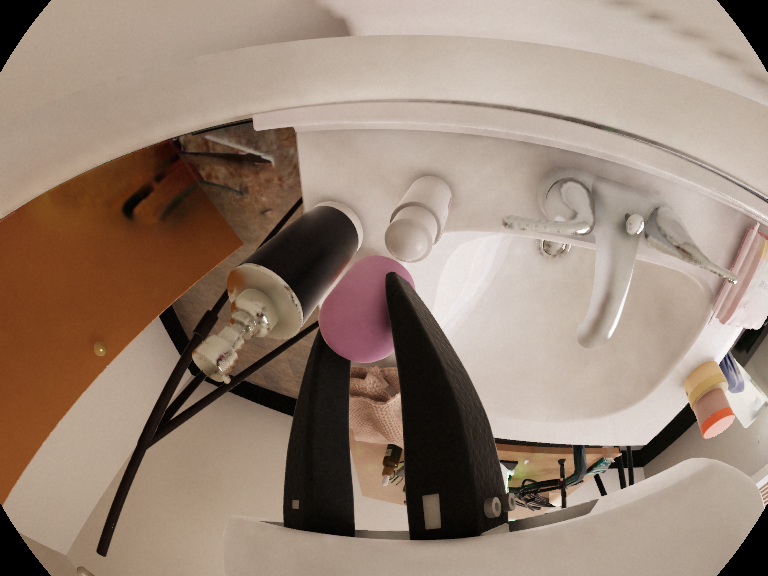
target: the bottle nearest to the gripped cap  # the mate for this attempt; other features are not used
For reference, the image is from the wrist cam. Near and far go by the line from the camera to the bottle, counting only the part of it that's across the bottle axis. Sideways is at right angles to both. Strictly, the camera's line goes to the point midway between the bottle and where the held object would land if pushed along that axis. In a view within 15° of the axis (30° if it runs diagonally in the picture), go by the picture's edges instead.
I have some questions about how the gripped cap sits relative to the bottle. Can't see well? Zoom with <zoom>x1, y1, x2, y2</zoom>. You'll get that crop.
<zoom>300, 190, 460, 350</zoom>
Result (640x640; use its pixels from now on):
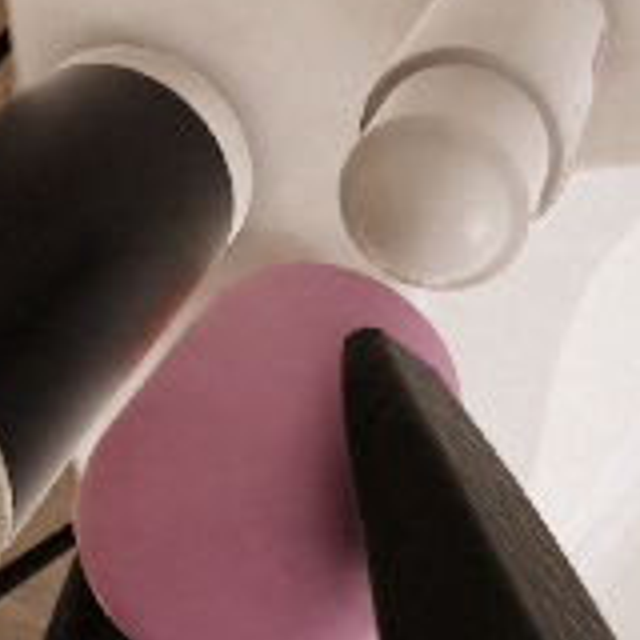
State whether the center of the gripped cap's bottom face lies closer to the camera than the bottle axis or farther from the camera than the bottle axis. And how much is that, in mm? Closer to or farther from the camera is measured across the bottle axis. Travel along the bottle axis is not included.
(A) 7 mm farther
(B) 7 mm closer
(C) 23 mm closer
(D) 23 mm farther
A
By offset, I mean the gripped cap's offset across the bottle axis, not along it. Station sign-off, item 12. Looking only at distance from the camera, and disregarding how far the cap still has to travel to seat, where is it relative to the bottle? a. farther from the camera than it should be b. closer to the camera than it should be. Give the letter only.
a
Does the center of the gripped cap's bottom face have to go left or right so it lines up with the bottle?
Right
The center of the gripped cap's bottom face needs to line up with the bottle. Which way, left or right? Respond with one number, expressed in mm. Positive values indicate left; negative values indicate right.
-2
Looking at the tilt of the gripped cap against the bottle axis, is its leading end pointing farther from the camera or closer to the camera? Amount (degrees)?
6° farther
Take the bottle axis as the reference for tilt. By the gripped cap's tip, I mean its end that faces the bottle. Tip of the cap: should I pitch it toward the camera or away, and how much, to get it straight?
Toward, 6°
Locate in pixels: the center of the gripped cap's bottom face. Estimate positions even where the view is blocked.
(319, 394)
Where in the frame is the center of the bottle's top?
(416, 238)
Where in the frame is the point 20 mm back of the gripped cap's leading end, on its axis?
(272, 478)
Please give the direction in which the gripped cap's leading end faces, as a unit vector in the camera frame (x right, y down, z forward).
[0.25, -0.47, 0.84]
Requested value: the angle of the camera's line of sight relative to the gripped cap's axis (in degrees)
33
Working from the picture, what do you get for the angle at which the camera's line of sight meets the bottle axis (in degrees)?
30
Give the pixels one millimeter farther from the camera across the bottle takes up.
5.9
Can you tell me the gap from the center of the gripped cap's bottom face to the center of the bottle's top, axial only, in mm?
34
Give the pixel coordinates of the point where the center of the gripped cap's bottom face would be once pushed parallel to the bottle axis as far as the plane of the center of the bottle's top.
(384, 268)
